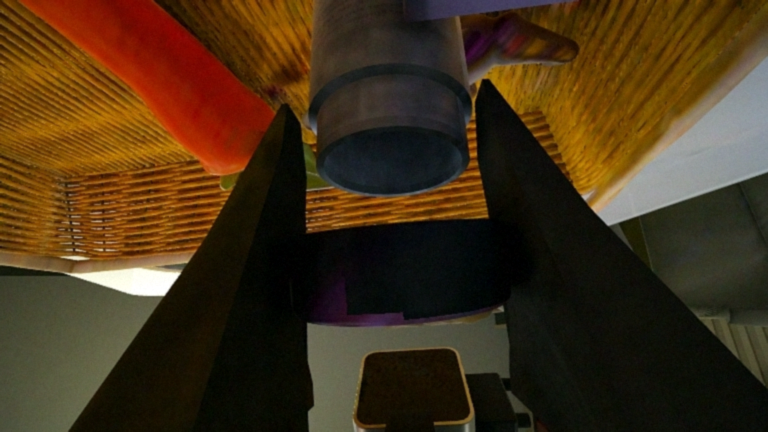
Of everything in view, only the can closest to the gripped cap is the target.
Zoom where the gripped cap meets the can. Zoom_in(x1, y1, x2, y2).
zoom_in(180, 0, 530, 350)
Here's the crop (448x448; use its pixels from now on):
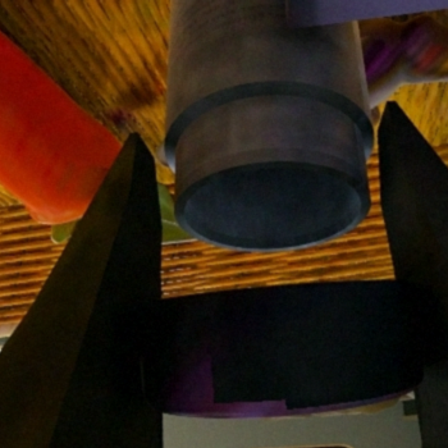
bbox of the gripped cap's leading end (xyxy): [137, 278, 413, 307]

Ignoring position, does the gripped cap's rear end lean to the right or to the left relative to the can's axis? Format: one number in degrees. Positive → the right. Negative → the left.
2
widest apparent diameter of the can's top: 199 px
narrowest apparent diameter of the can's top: 90 px
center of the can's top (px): [272, 215]
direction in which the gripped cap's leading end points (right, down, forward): [-0.08, -0.99, 0.10]
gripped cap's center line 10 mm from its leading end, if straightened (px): [277, 349]
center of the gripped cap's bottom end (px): [274, 295]

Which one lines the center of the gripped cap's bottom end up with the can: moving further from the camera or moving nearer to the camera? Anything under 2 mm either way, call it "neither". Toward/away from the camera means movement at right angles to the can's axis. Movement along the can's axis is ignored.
further

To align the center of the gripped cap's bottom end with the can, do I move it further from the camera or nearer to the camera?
further
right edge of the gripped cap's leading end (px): [408, 284]
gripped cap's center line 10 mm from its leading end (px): [279, 350]

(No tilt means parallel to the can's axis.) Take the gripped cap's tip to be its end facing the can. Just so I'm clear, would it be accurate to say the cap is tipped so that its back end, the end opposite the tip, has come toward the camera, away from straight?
No

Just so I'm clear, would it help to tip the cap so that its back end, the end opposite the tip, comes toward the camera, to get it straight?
Yes
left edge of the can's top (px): [175, 221]
